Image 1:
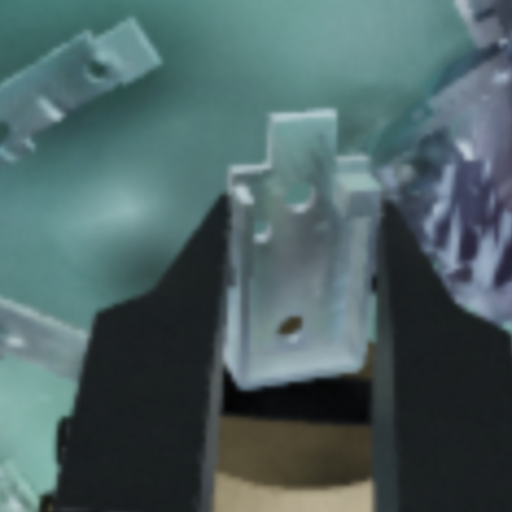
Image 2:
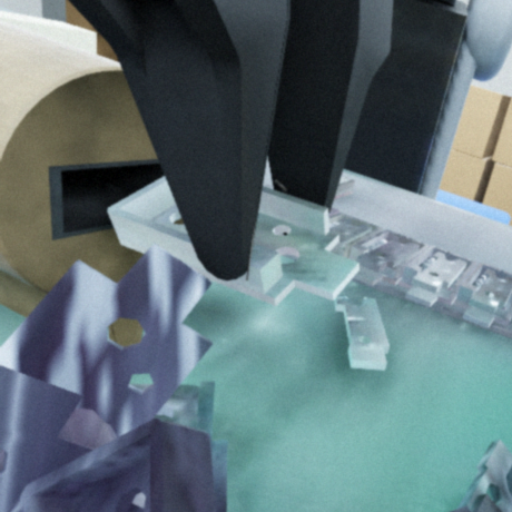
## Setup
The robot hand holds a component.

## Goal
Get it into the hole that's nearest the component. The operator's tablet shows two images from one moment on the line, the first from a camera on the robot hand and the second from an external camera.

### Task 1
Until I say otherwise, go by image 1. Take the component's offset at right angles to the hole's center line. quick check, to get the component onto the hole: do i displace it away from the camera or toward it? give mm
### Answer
away from the camera, 0.9 mm

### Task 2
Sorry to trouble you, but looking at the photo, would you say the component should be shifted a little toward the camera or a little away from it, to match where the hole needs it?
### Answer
away

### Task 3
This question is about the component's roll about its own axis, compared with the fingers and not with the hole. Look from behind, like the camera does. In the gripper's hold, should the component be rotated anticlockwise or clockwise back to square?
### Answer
It should be rotated clockwise by 19.6 degrees.

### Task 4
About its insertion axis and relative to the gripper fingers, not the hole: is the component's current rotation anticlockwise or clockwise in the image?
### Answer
anticlockwise

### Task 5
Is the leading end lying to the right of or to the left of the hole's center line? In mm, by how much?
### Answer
left, 0.5 mm

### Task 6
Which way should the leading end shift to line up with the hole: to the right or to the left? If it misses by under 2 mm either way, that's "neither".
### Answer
neither

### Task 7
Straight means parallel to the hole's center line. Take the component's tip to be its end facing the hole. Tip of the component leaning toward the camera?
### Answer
No

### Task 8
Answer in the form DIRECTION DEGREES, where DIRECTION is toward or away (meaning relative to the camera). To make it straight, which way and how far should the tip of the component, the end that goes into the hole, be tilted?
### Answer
toward 2.4

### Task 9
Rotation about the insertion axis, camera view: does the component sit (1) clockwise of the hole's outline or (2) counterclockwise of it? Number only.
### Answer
2

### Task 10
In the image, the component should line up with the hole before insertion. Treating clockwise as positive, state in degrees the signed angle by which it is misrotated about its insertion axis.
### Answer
-20.4°
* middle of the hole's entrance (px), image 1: [294, 397]
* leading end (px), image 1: [294, 367]
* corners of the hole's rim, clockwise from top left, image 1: [220, 371], [370, 382], [373, 423], [214, 412]
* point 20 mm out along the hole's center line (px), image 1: [305, 278]
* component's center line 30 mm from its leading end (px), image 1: [306, 178]
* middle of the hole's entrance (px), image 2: [126, 194]
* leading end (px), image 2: [155, 200]
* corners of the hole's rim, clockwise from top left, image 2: [60, 171], [178, 161], [176, 211], [63, 233]
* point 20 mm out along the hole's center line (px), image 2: [217, 233]
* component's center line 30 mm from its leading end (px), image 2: [303, 254]
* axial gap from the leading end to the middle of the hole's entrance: 6.0 mm
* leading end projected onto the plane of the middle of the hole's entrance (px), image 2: [129, 189]
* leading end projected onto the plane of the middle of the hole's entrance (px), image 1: [291, 401]

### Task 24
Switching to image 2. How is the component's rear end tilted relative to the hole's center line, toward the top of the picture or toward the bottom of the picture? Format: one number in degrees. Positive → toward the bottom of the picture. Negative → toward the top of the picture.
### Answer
-2.6
